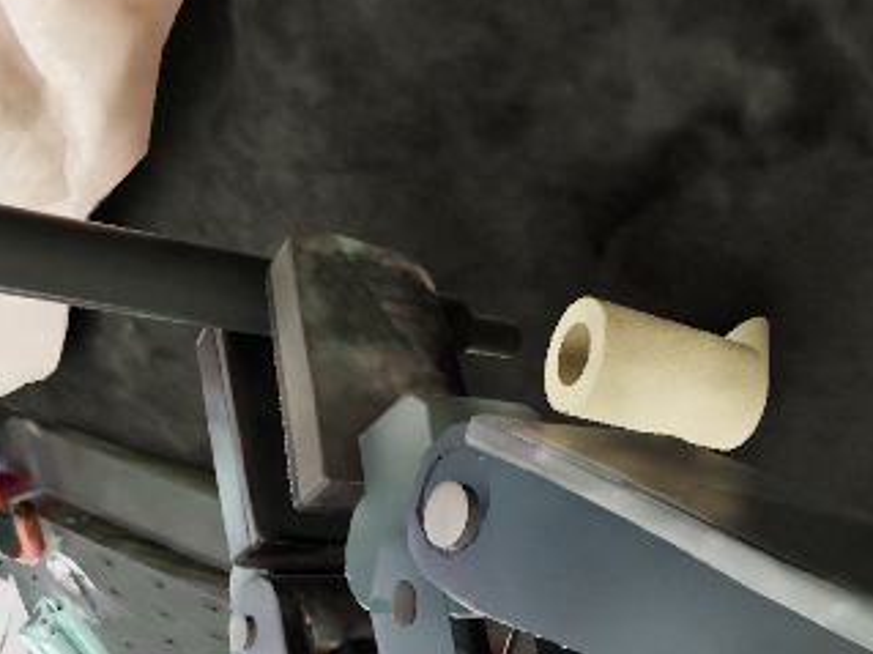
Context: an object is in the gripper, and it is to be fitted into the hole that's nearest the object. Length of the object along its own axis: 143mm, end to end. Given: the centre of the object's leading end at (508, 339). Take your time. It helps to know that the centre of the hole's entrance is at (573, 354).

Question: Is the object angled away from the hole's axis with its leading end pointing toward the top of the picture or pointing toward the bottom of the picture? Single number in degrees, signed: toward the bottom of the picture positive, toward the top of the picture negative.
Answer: -4
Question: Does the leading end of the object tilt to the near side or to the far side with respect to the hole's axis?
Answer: Far side
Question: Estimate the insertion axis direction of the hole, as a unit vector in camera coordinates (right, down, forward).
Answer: [0.92, 0.25, 0.30]
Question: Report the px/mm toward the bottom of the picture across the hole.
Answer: 6.0
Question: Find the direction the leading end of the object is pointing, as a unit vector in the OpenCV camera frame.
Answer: [0.76, 0.15, 0.63]
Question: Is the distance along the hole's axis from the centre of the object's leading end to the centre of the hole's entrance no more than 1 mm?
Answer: No
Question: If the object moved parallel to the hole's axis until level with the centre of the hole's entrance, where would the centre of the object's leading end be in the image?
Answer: (573, 356)
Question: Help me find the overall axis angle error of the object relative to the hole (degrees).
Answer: 22
